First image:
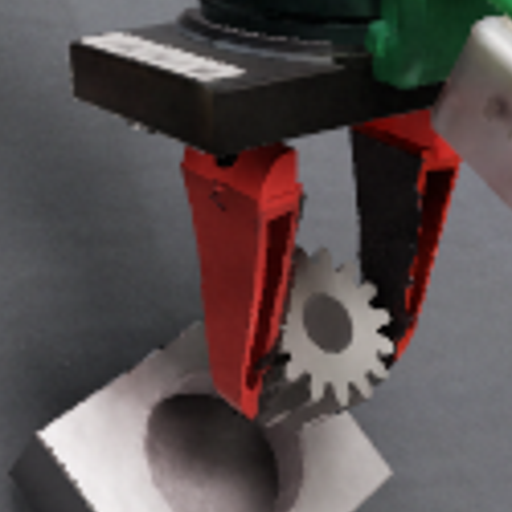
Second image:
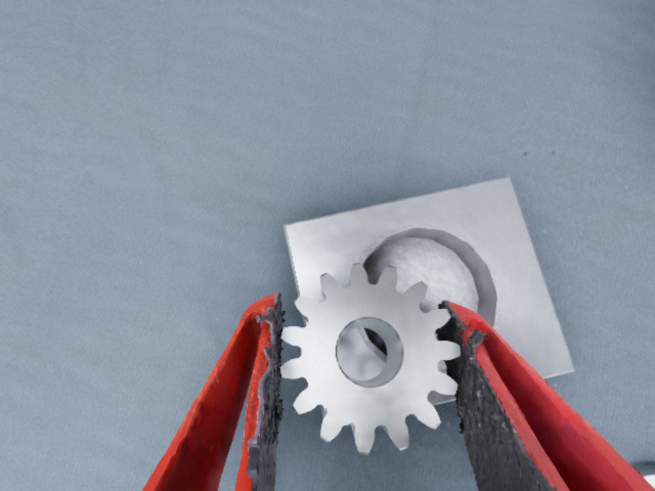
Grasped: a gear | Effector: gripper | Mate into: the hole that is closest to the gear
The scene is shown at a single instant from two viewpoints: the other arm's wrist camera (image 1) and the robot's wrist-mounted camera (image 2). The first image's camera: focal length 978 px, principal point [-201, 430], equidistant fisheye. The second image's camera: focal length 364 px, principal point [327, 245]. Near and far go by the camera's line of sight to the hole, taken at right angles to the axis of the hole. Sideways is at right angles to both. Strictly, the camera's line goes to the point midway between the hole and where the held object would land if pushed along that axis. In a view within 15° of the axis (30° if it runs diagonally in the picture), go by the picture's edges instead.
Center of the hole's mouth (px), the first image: [226, 453]
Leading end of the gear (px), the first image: [278, 355]
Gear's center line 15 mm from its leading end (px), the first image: [306, 337]
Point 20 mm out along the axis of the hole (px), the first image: [258, 426]
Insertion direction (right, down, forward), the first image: [-0.01, 0.35, 0.94]
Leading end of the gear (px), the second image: [361, 353]
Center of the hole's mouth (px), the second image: [426, 296]
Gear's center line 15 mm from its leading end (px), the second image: [365, 352]
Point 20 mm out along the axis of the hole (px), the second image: [445, 293]
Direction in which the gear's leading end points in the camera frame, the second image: [0.02, 0.30, 0.95]
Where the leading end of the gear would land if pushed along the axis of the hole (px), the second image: [358, 350]
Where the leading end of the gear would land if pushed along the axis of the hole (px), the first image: [262, 370]
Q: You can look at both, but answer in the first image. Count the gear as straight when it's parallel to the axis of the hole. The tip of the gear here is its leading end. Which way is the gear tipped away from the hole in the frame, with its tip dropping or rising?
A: rising
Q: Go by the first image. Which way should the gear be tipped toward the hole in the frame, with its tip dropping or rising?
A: dropping
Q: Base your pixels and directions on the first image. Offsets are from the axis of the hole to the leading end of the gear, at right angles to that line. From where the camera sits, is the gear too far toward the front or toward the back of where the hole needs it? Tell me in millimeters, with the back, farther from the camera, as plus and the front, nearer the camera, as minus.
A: +26.6 mm
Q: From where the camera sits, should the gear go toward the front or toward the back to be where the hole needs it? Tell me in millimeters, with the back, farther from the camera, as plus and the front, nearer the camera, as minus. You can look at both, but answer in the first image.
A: -26.6 mm
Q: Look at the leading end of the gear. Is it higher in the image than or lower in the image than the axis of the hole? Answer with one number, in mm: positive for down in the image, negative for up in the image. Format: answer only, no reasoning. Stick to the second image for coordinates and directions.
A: 17.2
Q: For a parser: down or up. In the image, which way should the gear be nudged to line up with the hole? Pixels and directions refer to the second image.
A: up
